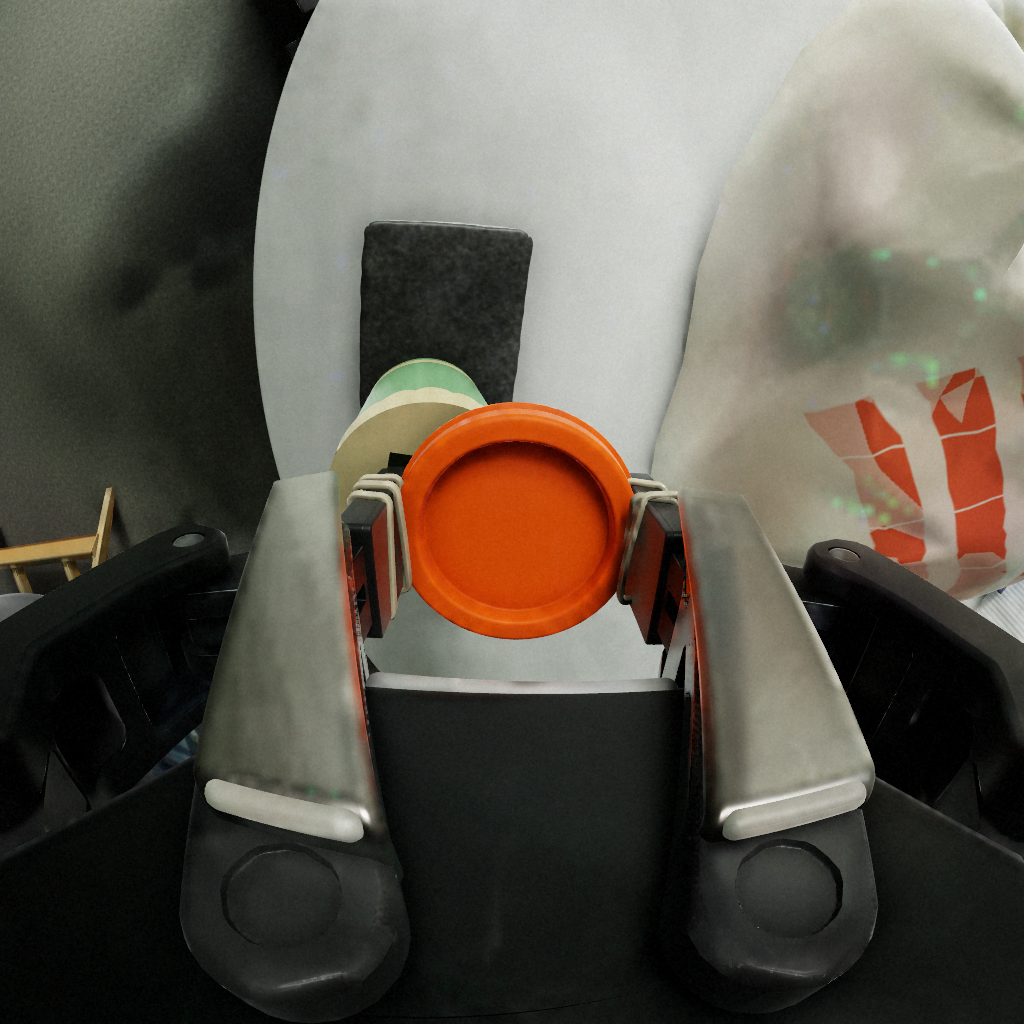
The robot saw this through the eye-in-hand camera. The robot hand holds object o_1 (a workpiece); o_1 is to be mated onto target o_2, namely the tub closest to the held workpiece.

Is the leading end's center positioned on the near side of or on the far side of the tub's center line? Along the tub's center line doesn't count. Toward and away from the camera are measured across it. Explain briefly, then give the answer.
Leading end at [516, 524], tub at [427, 498]
Gap along the axis ≈ 12.2 mm
Pushed straight on, it lands at [507, 494]
Its miss has a component of 8.3 px to the far side
Scale that way ≈ 3.7 px/mm
Offset = 8.3 / 3.7 = 2.2 mm
Answer: Far side
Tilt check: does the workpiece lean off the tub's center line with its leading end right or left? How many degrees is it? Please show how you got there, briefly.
Leading end at [516, 524]
10 mm back along its center line: [516, 544]
If it were straight, that would be at [524, 554]
The difference has a component of 7.4 px left
At about 5.15 px/mm, that's 7.4 / 5.15 = 1.4 mm
Its back end leans asin(1.4 / 10) = 8° that way, so its leading end points right
Answer: 8° right
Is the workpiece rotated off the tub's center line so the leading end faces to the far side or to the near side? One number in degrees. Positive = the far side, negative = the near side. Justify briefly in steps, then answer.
If it were straight, the workpiece would be seen about 37° from end-on
It's seen about 22° from end-on
Its back end leans 37 - 22 = 15° to the near side, so its leading end points to the far side
Answer: 15
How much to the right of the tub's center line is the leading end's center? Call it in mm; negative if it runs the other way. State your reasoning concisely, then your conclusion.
Leading end at [516, 524], tub at [427, 498]
Gap along the axis ≈ 12.2 mm
Pushed straight on, it lands at [507, 494]
Its miss has a component of 79.8 px right
Scale that way ≈ 4.38 px/mm
Offset = 79.8 / 4.38 = 18.2 mm
Answer: 18.2
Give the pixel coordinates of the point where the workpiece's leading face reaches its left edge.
[397, 536]
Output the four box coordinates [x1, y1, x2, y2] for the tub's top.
[327, 402, 527, 575]
